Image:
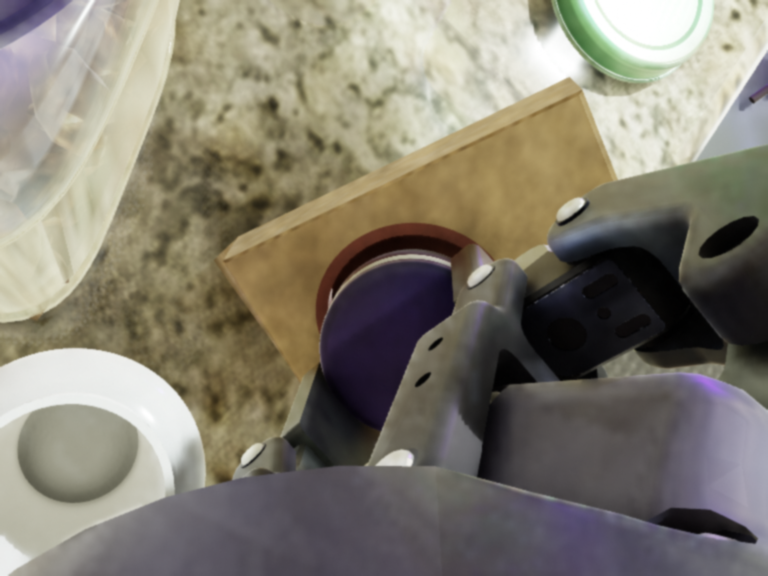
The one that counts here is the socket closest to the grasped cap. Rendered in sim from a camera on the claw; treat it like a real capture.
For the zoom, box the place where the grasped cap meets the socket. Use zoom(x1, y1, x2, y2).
zoom(240, 170, 540, 470)
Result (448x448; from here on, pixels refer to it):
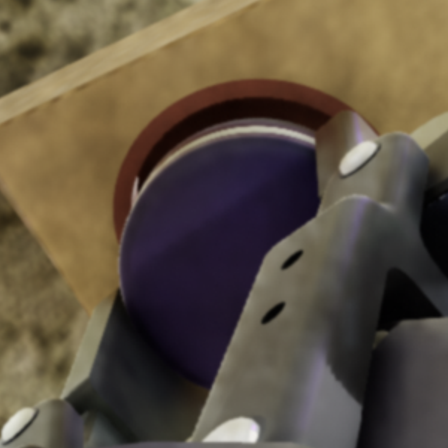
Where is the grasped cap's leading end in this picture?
(257, 243)
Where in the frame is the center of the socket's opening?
(259, 217)
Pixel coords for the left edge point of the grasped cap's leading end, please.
(130, 237)
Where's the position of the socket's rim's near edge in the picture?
(264, 97)
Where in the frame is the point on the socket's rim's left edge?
(131, 212)
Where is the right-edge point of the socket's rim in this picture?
(388, 223)
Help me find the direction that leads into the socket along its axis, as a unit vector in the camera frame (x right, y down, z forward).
[0.05, -0.42, 0.91]
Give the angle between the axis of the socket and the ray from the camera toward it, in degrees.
27°
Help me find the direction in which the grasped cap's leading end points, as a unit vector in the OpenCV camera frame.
[0.06, -0.26, 0.96]
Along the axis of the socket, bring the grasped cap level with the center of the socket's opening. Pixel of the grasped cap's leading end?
(259, 215)
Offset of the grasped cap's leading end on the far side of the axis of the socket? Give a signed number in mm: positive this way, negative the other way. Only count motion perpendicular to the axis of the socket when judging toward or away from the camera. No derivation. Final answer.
-0.3
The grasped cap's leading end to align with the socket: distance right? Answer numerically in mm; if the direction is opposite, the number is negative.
0.1
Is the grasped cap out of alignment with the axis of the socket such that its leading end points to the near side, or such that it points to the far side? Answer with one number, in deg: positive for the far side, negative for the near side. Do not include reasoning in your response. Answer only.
10
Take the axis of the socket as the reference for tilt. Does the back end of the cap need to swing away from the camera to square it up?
Yes
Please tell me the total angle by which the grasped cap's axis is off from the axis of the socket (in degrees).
10°
